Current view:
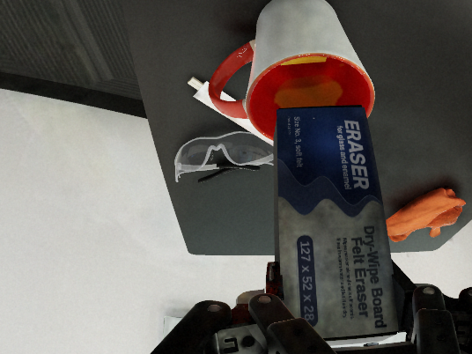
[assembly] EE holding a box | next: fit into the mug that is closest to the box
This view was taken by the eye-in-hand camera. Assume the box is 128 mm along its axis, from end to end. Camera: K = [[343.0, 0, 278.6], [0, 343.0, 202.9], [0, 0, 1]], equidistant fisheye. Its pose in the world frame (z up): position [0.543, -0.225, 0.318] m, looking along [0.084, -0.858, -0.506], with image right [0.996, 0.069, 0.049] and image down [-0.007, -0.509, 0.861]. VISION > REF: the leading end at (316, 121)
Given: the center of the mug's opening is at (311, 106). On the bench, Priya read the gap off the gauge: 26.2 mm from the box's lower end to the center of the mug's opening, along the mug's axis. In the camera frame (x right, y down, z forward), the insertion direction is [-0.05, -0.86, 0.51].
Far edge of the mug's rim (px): (317, 144)
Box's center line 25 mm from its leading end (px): (321, 154)
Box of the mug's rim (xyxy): [249, 56, 371, 145]
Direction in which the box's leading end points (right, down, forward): [-0.05, -0.88, 0.48]
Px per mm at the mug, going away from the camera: 1.0
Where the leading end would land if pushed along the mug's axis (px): (311, 93)
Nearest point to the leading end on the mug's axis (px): (315, 134)
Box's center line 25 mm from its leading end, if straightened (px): (321, 153)
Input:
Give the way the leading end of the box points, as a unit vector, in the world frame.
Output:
[-0.01, 0.03, -1.00]
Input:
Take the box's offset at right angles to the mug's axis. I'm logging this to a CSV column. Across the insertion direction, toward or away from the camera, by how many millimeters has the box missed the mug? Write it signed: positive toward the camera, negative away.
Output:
11.8
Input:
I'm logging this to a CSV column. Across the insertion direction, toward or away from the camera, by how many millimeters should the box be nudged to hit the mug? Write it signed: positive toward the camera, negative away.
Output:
-11.8
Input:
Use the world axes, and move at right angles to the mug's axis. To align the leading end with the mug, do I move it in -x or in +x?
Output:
+x
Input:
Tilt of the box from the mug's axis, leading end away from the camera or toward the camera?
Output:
Toward
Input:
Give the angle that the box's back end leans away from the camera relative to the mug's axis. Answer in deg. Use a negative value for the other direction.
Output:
2
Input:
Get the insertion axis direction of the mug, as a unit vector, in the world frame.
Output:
[0.00, 0.00, -1.00]
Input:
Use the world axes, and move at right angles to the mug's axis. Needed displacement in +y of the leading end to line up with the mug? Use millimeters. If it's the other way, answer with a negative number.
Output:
-11.8
